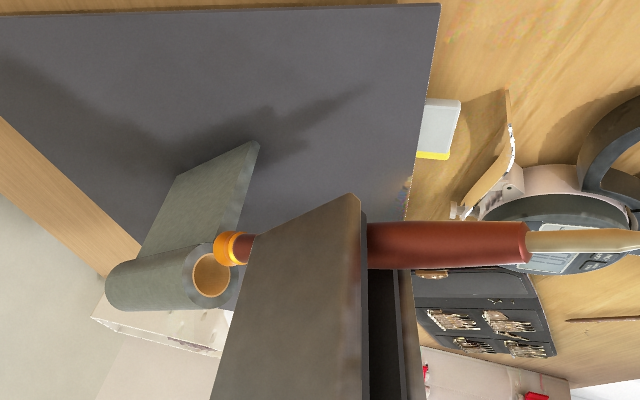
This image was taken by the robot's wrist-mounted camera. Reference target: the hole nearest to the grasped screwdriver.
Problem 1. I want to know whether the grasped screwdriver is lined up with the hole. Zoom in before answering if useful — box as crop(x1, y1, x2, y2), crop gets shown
crop(140, 180, 300, 340)
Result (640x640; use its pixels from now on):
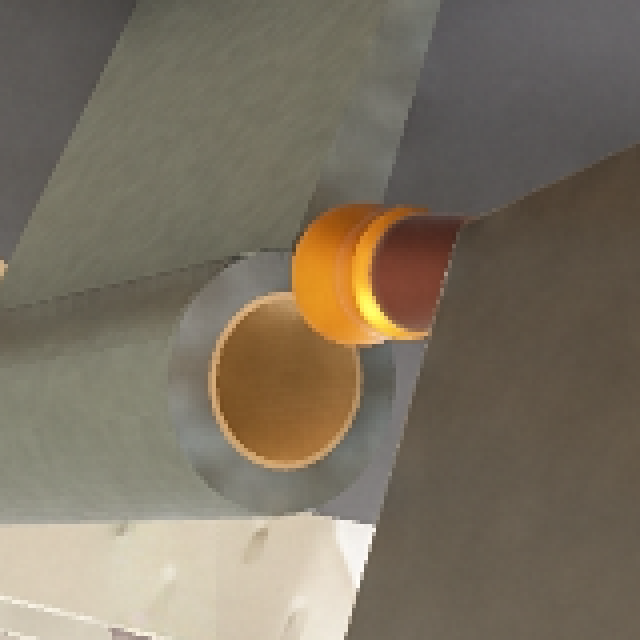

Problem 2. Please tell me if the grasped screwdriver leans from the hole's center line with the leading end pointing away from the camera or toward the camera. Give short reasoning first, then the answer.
If it were straight, the grasped screwdriver would be seen about 36° from end-on
It's seen about 31° from end-on
Its back end leans 36 - 31 = 5° toward the camera, so its leading end points away from the camera
Answer: Away

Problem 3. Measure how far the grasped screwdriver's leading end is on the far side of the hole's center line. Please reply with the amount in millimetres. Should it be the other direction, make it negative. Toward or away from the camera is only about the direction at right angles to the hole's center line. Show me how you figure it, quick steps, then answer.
Leading end at [351, 274], hole at [288, 379]
Gap along the axis ≈ 6.4 mm
Pushed straight in, it lands at [306, 283]
Its miss has a component of 30.2 px away from the camera
Scale that way ≈ 10.23 px/mm
Offset = 30.2 / 10.23 = 3.0 mm
Answer: 3.0

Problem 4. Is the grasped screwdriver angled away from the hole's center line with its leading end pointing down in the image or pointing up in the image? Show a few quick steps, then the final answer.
Leading end at [351, 274]
10 mm back along its center line: [418, 272]
If it were straight, that would be at [427, 258]
The difference has a component of 12.5 px down in the image
At about 12.74 px/mm, that's 12.5 / 12.74 = 1.0 mm
Its back end leans asin(1.0 / 10) = 6° that way, so its leading end points up in the image
Answer: Up

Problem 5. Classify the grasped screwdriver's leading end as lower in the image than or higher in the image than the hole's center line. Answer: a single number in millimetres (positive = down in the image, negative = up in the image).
-7.8

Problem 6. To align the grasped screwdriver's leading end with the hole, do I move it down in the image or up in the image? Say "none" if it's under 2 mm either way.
Down
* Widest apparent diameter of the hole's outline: 163 px
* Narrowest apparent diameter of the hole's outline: 139 px
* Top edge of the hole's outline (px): [278, 299]
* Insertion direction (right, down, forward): [-0.76, 0.20, 0.62]
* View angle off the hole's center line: 33°
